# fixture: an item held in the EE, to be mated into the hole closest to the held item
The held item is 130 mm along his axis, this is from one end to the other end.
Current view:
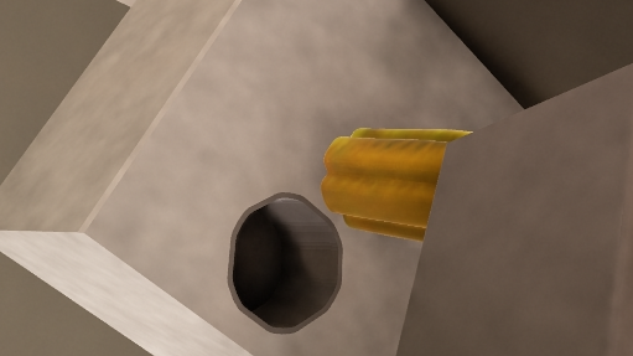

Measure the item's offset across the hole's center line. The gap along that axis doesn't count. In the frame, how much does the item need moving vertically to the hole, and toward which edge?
11 mm, toward the bottom edge
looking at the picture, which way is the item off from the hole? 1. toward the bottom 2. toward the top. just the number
2
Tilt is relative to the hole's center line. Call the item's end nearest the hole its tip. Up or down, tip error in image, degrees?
Up 4.8°
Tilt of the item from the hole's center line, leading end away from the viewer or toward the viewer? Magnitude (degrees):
Away, 4.5 degrees
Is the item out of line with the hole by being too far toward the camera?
Yes
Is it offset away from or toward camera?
Toward
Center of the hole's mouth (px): (288, 261)
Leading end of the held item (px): (355, 176)
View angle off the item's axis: 33.1 degrees
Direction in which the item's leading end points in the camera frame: [-0.61, -0.04, 0.79]
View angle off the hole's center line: 34.2 degrees
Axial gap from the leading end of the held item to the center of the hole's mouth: 19 mm
